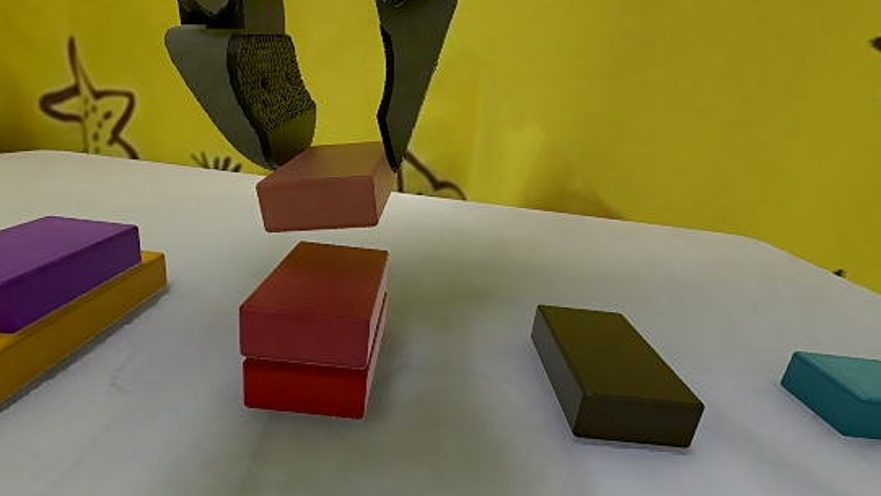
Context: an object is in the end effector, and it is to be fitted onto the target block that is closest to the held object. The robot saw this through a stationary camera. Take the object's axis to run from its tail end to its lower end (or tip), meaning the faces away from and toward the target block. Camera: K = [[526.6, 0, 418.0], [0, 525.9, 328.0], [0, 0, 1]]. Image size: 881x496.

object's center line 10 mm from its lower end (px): [336, 167]
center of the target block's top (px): [327, 272]
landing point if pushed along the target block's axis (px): [339, 248]
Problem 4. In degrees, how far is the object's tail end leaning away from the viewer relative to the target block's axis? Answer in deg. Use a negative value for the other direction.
-2.5
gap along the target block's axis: 15 mm
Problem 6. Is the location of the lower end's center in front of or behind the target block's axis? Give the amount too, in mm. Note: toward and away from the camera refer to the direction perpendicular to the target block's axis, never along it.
behind, 24 mm
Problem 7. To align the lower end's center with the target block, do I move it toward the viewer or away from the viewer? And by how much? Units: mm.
toward, 24 mm
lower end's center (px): [341, 201]
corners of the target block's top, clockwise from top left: [298, 239], [390, 249], [371, 321], [234, 306]
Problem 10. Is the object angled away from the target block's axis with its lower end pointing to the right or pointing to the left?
right
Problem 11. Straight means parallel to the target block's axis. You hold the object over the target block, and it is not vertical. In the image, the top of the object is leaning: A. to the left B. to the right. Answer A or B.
A
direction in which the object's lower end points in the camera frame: [0.07, 0.88, 0.46]
